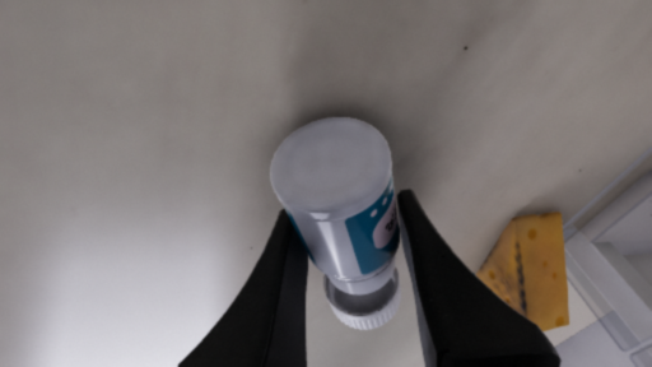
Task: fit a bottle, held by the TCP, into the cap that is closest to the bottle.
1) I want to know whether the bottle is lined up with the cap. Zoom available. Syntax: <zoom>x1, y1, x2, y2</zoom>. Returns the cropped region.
<zoom>230, 117, 480, 367</zoom>
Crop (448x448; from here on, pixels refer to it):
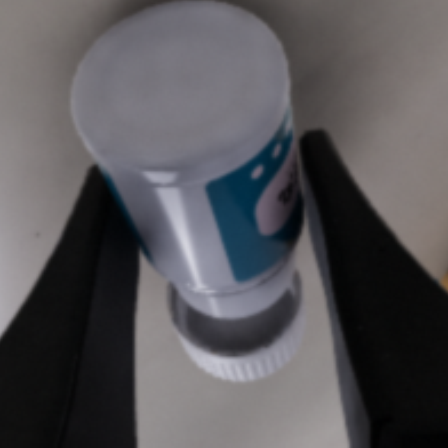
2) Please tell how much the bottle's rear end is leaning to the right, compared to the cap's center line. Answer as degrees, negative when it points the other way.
-1
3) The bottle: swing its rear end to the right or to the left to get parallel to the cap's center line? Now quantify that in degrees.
right, 1 degree
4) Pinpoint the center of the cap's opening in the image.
(233,289)
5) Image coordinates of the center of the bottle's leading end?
(232,257)
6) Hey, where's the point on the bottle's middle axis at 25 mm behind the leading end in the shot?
(215,204)
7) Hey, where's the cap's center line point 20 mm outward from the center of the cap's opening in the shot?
(221,253)
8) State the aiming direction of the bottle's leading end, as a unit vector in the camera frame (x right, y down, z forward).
[0.21, 0.61, 0.76]
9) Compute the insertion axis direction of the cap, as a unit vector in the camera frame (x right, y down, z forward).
[0.21, 0.62, 0.75]
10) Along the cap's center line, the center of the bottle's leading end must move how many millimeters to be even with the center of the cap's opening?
17.0 mm
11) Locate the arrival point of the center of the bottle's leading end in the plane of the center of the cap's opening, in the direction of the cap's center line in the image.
(241,288)
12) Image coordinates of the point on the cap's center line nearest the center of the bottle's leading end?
(223,259)
